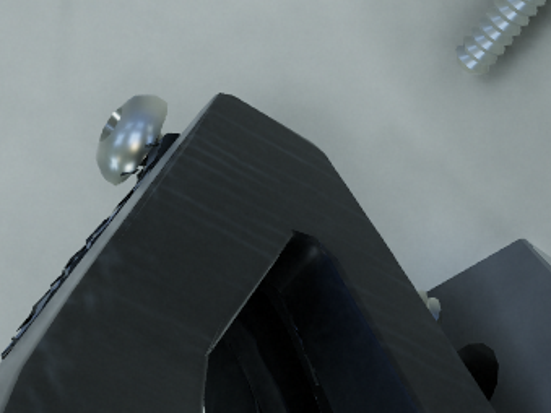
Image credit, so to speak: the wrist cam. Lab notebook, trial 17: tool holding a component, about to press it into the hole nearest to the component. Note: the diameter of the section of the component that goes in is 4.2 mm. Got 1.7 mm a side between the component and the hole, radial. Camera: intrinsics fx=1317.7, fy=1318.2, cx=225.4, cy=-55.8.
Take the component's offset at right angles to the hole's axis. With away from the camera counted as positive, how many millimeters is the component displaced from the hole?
3.5 mm
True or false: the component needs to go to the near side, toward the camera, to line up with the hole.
True
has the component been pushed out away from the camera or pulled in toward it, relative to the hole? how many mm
pushed out away from the camera, 3.5 mm
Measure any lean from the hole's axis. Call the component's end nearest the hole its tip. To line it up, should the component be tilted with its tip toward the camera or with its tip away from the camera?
Tilt it 5° with its tip away from the camera.
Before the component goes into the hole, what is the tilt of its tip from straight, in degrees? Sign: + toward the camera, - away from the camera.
+5°
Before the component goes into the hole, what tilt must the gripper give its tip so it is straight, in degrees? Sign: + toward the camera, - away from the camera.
-5°
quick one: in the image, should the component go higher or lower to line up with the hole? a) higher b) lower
b
